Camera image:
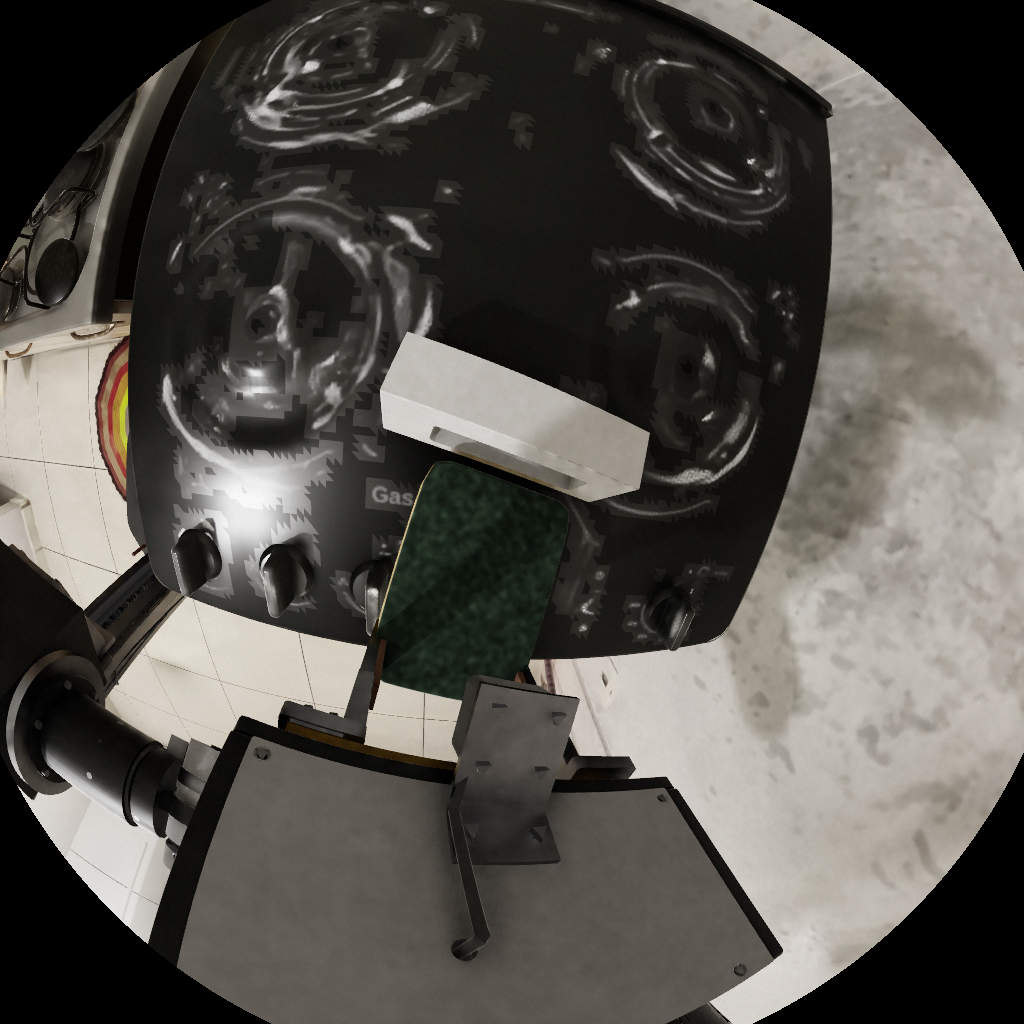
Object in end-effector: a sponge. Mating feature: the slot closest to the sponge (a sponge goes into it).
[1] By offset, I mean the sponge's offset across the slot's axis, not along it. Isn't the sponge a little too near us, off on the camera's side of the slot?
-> No

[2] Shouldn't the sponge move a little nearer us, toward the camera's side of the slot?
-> Yes

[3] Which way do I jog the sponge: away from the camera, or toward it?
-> toward
